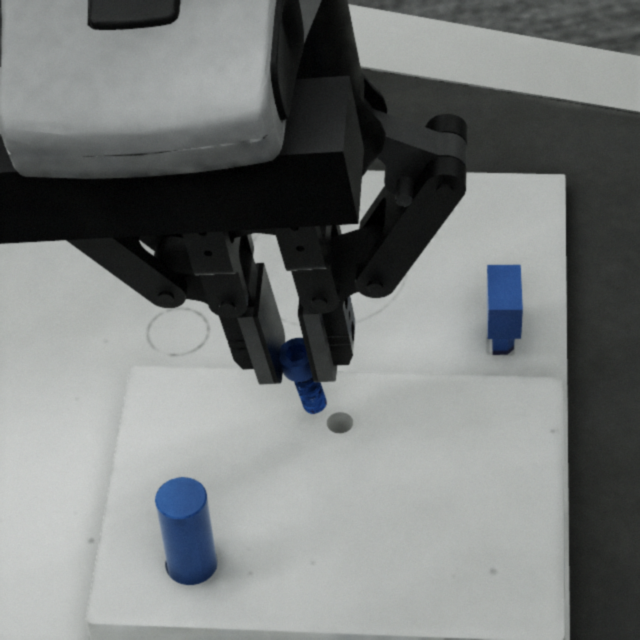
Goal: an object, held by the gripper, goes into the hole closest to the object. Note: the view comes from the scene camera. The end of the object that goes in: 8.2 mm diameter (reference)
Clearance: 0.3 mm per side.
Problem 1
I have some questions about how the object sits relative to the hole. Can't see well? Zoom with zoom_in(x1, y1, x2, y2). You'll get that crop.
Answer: zoom_in(260, 320, 420, 480)
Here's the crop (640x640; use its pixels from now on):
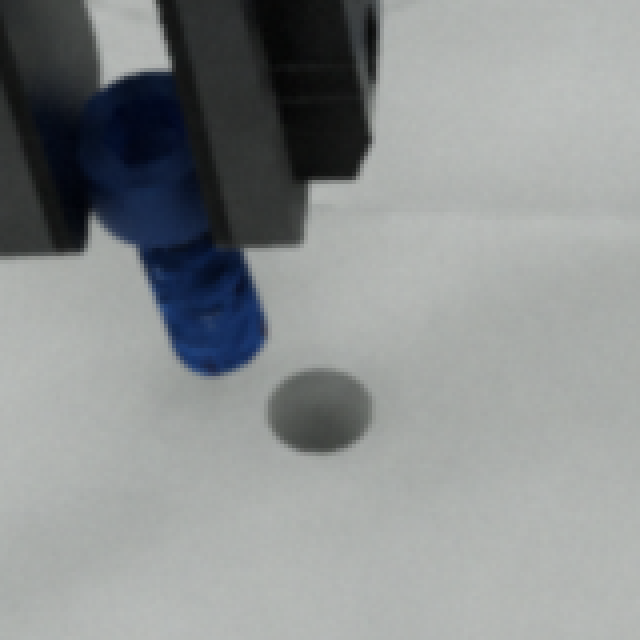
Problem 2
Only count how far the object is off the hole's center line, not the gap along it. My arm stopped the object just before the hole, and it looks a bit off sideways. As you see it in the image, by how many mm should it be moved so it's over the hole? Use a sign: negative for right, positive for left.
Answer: -8 mm
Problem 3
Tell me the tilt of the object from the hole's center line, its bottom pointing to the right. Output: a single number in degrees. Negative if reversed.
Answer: 10
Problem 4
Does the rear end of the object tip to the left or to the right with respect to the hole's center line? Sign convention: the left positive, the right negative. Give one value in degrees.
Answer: 10
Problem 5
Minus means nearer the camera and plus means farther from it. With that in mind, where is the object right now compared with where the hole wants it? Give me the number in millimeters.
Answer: -2 mm
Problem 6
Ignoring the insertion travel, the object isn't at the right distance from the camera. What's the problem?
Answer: It's too close to the camera.
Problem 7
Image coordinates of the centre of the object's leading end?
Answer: (220, 336)
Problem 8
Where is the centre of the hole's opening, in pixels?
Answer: (319, 410)
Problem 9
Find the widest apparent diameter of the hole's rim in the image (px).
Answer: 105 px
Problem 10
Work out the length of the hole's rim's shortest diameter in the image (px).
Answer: 82 px
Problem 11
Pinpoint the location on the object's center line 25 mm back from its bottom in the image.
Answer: (155, 150)
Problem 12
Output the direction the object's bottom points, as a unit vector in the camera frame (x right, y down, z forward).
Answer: [0.21, 0.64, 0.74]
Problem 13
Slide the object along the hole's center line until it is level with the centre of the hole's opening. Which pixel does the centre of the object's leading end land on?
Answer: (227, 431)
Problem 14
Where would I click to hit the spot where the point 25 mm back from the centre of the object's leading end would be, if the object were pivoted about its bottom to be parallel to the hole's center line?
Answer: (206, 146)
